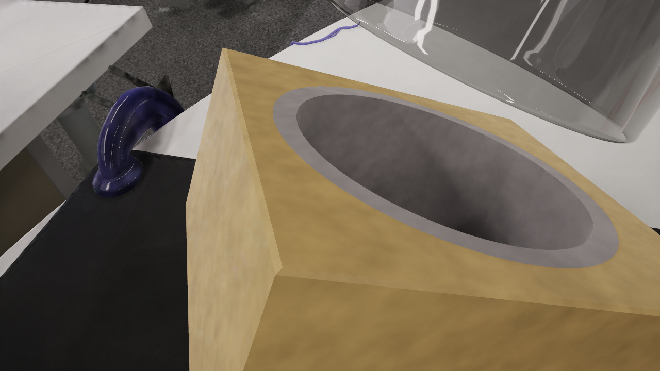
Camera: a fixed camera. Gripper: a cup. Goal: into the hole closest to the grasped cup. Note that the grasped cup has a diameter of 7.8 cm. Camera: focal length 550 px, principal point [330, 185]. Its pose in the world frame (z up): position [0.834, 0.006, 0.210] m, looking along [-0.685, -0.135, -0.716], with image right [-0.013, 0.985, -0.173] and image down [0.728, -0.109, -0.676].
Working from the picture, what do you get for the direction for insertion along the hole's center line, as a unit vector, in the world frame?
[0.34, -0.45, -0.83]

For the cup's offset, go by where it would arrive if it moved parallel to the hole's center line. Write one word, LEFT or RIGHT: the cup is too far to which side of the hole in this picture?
LEFT

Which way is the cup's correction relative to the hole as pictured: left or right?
Right

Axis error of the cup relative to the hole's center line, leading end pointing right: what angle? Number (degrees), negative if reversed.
-5

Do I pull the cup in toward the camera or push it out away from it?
Push it out away from the camera, 5.4 mm.

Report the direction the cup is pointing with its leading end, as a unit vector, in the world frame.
[0.33, -0.53, -0.78]

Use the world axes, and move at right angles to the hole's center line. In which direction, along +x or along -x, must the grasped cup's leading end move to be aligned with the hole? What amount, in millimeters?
-x, 3.5 mm

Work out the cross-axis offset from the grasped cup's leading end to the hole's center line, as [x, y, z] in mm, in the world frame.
[-3.5, 3.7, -3.5]
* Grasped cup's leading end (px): [473, 60]
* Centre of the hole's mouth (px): [443, 157]
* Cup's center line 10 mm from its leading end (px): [495, 19]
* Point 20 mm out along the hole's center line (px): [474, 86]
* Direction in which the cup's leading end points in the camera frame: [-0.39, 0.83, 0.41]
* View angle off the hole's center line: 72°
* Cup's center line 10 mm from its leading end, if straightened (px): [491, 17]
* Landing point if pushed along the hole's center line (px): [429, 159]
